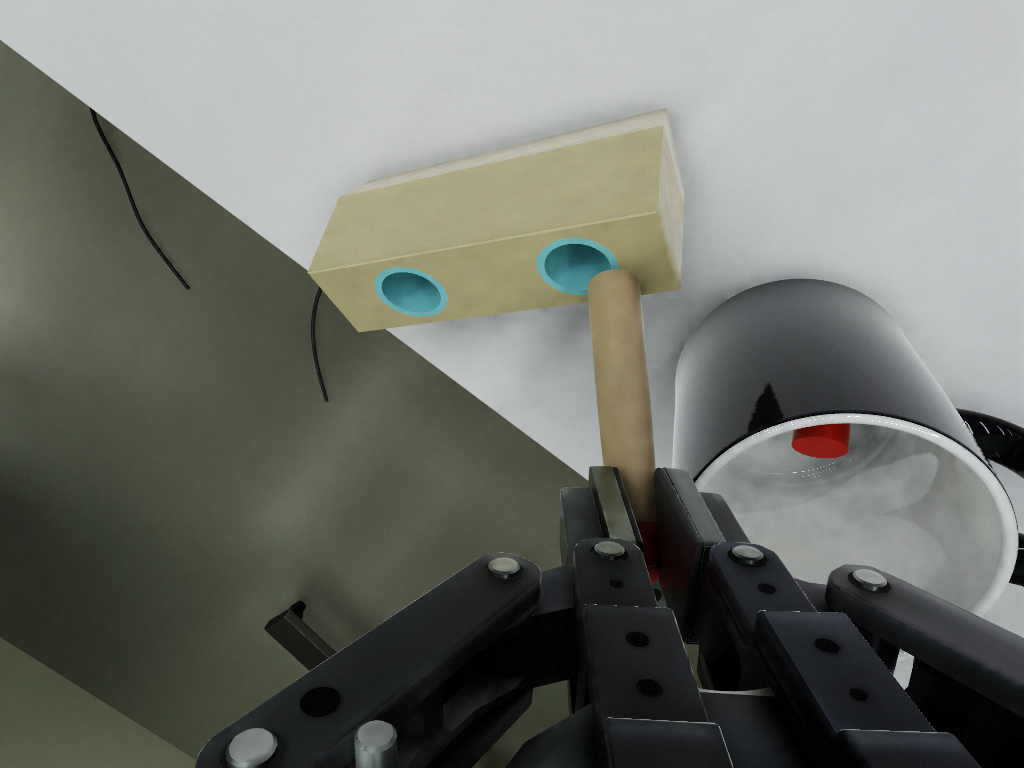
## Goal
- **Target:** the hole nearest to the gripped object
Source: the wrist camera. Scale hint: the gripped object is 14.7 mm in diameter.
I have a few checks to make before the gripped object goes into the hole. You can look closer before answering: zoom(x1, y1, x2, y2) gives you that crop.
zoom(500, 180, 760, 440)
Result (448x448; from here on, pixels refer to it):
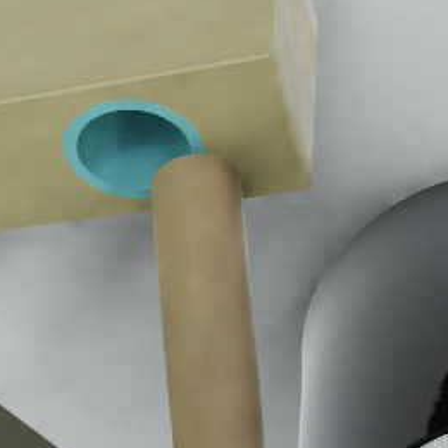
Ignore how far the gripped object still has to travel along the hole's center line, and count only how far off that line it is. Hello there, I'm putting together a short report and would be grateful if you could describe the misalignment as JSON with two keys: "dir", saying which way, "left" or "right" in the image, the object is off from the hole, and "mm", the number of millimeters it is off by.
{"dir": "right", "mm": 10.7}
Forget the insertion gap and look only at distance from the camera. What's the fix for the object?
Move it toward the camera.
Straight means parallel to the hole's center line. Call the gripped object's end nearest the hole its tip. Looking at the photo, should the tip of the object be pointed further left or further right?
It should be pointed further right.
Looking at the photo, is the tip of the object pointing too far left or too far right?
It's pointing too far left.
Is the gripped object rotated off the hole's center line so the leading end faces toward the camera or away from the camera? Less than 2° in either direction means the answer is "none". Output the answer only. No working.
none
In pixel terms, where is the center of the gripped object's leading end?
[195, 185]
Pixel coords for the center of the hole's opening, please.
[133, 151]
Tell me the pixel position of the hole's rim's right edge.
[191, 157]
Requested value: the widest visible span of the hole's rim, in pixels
115 px
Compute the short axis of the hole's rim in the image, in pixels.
79 px
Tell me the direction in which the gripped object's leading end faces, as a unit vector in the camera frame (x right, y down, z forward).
[0.01, -0.82, 0.57]
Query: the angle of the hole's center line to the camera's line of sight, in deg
47°
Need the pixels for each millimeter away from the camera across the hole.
4.2
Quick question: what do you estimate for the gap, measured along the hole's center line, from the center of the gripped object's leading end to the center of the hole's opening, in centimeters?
0.19 cm
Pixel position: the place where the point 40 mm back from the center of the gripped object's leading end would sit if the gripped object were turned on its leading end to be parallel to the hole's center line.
[172, 389]
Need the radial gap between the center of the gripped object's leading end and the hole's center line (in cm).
1.16 cm
